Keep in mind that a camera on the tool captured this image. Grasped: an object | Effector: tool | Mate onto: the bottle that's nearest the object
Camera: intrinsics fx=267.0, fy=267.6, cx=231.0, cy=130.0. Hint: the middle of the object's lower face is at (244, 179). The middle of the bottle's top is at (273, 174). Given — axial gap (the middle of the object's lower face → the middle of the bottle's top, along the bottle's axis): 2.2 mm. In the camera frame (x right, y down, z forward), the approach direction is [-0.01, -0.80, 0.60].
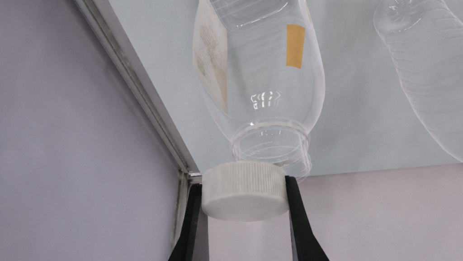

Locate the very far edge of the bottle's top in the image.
(272, 190)

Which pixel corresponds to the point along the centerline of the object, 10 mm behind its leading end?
(245, 198)

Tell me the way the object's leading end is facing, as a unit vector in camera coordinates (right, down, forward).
[-0.01, -0.83, 0.56]

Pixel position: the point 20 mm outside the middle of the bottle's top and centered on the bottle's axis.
(277, 213)

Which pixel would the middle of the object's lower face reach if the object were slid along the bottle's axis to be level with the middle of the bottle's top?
(244, 175)

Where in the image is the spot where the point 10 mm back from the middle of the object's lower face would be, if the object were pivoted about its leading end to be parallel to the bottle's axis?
(245, 198)

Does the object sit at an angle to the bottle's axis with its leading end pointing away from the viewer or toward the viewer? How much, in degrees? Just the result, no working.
3° toward
